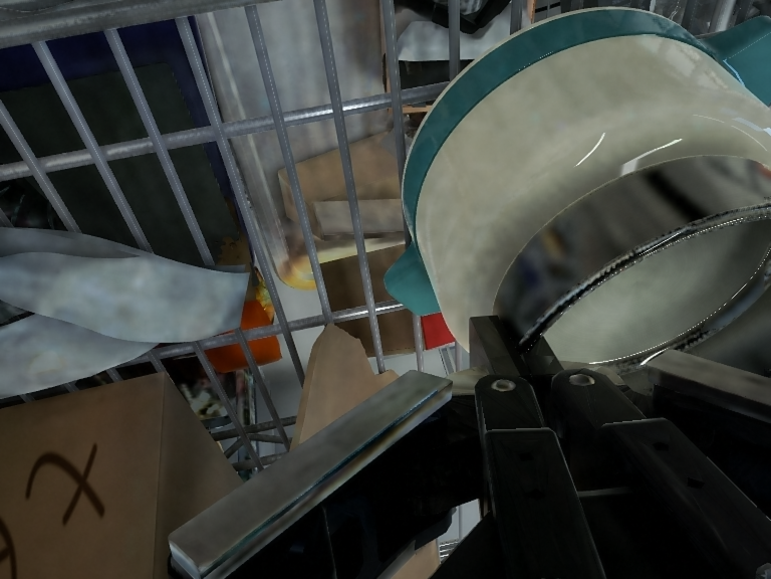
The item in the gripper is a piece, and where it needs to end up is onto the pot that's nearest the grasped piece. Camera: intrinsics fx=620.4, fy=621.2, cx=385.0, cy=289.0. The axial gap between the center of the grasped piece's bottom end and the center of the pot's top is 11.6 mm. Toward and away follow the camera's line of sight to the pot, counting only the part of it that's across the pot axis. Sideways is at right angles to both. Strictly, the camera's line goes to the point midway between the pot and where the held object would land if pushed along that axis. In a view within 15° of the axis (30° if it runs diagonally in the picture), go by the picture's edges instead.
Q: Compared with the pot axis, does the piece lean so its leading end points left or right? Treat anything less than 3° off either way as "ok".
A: ok

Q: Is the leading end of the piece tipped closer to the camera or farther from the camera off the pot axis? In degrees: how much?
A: 0°

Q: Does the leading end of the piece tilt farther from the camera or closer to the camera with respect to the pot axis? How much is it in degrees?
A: 0°

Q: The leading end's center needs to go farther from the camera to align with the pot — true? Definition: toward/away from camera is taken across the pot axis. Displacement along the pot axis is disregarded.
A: yes

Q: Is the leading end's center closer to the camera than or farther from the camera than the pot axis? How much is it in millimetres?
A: closer, 17.0 mm

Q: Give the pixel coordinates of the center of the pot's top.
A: (628,281)

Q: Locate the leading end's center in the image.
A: (635,277)

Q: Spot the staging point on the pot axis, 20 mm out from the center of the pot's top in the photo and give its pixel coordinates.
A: (658,329)

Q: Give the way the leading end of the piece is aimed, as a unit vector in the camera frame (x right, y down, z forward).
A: [-0.19, -0.72, 0.67]

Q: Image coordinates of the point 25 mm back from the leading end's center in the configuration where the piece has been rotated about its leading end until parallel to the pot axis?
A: (678,344)

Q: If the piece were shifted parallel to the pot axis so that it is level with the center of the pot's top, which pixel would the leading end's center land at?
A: (617,250)
